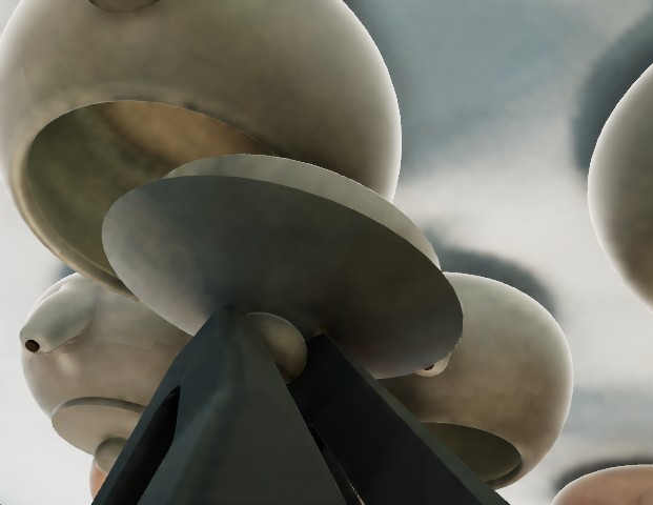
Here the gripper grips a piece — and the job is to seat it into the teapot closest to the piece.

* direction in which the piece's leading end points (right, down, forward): [0.22, -0.81, 0.55]
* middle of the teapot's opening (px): (172, 225)

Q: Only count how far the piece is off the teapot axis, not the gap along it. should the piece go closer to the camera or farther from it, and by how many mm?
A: farther from the camera, 9 mm

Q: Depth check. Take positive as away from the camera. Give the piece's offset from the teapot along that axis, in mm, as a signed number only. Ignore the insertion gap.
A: -9

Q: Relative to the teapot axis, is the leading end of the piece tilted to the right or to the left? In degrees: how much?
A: 3.4° right

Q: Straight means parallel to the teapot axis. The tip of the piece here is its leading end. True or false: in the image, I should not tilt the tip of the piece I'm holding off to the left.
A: False
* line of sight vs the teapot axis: 50.1°
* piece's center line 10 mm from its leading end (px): (276, 309)

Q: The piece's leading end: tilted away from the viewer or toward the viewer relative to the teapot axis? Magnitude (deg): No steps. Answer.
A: 9.3° toward

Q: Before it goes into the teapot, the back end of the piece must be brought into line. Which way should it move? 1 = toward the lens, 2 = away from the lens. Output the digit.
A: 1
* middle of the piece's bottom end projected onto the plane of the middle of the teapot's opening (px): (299, 229)
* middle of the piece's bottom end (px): (292, 258)
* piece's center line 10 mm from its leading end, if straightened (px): (282, 305)
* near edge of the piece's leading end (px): (337, 170)
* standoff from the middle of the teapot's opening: 7 mm
